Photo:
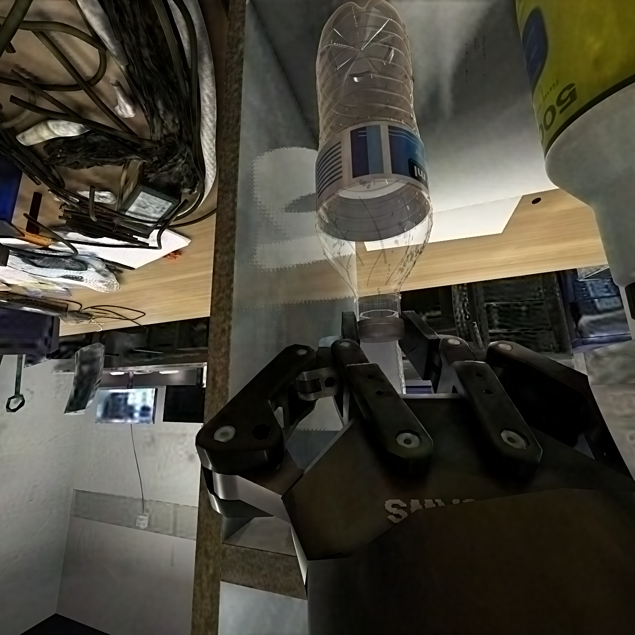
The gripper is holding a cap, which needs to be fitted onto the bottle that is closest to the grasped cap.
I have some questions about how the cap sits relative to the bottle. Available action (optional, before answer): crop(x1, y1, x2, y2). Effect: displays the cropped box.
crop(340, 290, 440, 390)
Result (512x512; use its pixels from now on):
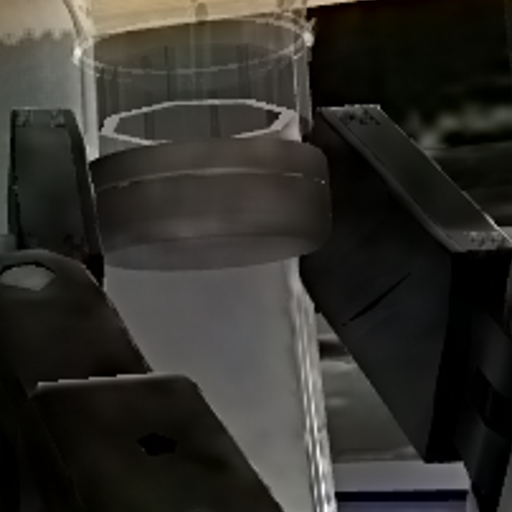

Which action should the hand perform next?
It's lined up and straight, so slide it straight on.
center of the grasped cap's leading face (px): [199, 165]
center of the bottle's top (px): [195, 123]
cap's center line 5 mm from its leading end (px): [203, 211]
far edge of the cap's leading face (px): [200, 189]
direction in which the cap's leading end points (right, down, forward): [-0.03, -0.97, 0.24]
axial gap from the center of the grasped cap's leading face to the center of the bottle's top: 4.3 mm
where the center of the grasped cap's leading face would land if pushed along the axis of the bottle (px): [196, 126]
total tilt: 1°
